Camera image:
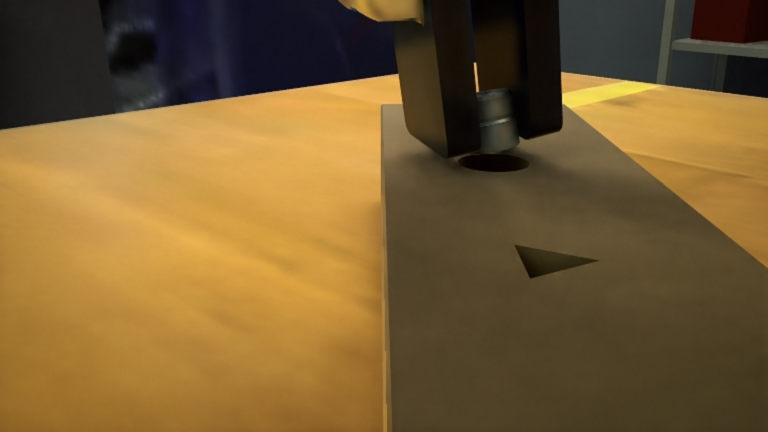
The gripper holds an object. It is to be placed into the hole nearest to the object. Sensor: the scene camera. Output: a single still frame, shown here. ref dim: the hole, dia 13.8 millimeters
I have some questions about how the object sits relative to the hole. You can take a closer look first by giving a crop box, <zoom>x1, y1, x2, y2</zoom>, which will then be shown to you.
<zoom>430, 90, 560, 220</zoom>
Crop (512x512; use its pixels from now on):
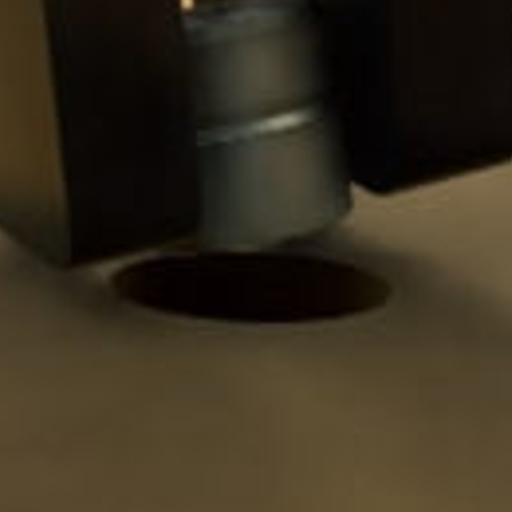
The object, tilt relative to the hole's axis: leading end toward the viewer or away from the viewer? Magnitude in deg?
5 deg toward
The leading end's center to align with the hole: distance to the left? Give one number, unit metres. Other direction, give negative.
-0.0003
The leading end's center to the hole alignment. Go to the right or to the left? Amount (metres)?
0.0003 m right
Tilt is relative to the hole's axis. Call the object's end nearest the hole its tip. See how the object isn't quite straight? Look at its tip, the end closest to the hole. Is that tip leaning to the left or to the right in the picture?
Right
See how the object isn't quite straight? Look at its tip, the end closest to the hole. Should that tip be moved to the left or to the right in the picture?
Left
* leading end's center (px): [246, 232]
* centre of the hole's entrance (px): [249, 285]
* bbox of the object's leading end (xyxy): [140, 207, 354, 257]
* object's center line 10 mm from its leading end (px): [213, 29]
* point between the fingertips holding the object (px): [198, 159]
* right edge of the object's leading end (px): [355, 213]
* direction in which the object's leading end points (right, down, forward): [0.19, 0.96, 0.21]
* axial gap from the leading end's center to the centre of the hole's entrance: 0.0028 m
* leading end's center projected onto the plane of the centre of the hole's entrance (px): [243, 287]
